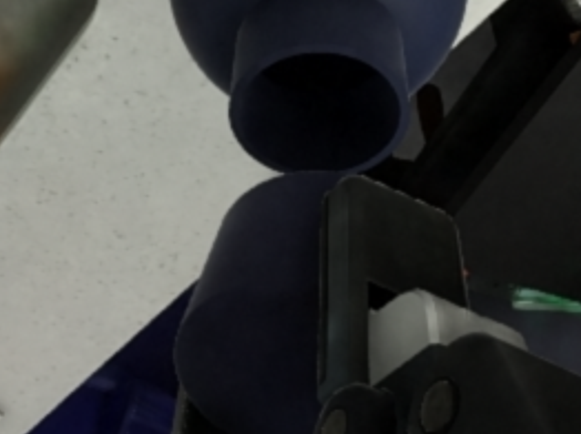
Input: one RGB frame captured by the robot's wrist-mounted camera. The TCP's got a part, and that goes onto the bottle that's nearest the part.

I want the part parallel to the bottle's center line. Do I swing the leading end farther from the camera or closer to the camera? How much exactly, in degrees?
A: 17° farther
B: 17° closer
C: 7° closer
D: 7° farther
C
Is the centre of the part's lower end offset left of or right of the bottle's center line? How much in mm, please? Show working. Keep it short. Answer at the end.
Leading end at (333, 260), bottle at (319, 116)
Gap along the axis ≈ 30.2 mm
Pushed straight on, it lands at (331, 144)
Its miss has a component of 11.4 px right
Scale that way ≈ 4.92 px/mm
Offset = 11.4 / 4.92 = 2.3 mm
=> right, 2.3 mm
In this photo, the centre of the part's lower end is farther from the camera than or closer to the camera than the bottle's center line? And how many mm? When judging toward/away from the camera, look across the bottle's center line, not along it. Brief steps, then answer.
Leading end at (333, 260), bottle at (319, 116)
Gap along the axis ≈ 30.2 mm
Pushed straight on, it lands at (331, 144)
Its miss has a component of 28.0 px farther from the camera
Scale that way ≈ 3.6 px/mm
Offset = 28.0 / 3.6 = 7.8 mm
=> farther, 7.8 mm
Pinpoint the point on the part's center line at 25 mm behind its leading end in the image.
(308, 372)
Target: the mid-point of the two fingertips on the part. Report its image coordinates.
(315, 274)
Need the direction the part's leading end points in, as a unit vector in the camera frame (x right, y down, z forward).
[0.15, -0.56, 0.82]
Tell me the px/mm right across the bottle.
5.0
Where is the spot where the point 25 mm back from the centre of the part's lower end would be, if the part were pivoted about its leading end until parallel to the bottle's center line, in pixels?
(336, 386)
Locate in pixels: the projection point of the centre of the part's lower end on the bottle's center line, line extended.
(320, 232)
